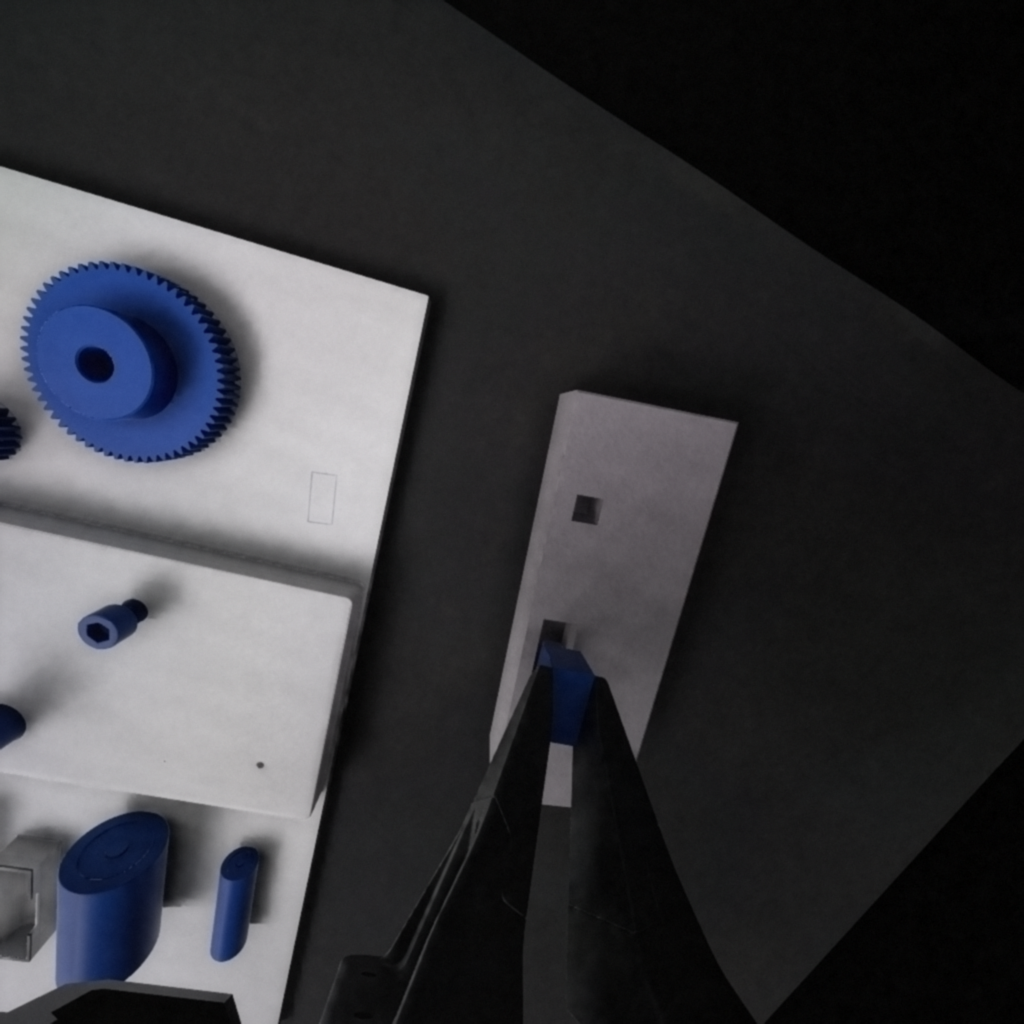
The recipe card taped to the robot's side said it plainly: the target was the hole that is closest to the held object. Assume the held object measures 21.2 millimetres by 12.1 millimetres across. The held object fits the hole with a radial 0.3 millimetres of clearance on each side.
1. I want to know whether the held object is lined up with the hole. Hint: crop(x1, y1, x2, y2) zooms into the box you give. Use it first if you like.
crop(460, 580, 640, 760)
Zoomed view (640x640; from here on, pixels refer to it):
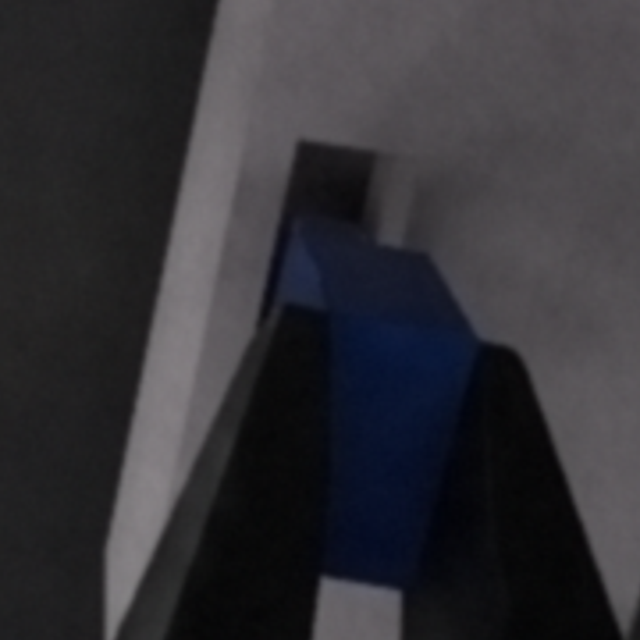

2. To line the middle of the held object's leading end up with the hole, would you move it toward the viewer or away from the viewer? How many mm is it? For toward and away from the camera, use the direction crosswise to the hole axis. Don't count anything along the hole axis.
0.1 mm toward

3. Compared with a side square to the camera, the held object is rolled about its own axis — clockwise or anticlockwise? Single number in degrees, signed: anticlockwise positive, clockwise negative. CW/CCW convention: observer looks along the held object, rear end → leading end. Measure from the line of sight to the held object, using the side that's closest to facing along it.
-35.1

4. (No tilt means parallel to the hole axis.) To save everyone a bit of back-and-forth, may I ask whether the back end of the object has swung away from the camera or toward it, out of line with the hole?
Toward

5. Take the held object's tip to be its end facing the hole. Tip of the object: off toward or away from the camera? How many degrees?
Away, 8.5°

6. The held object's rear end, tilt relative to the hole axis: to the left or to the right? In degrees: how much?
4.4 degrees right

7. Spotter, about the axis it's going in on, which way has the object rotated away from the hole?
Clockwise

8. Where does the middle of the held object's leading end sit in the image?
[315, 303]

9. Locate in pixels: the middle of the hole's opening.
[337, 245]

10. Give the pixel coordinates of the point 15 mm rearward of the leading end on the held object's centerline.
[346, 380]

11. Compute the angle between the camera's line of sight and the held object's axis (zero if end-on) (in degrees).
26.2

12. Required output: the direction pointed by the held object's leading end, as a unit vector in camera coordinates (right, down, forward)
[-0.09, -0.07, 0.99]

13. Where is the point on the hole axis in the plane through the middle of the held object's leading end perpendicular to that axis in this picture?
[350, 294]

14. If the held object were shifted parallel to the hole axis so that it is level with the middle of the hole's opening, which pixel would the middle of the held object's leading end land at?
[304, 255]

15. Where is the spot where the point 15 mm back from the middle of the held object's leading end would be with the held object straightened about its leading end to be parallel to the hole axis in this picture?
[339, 406]
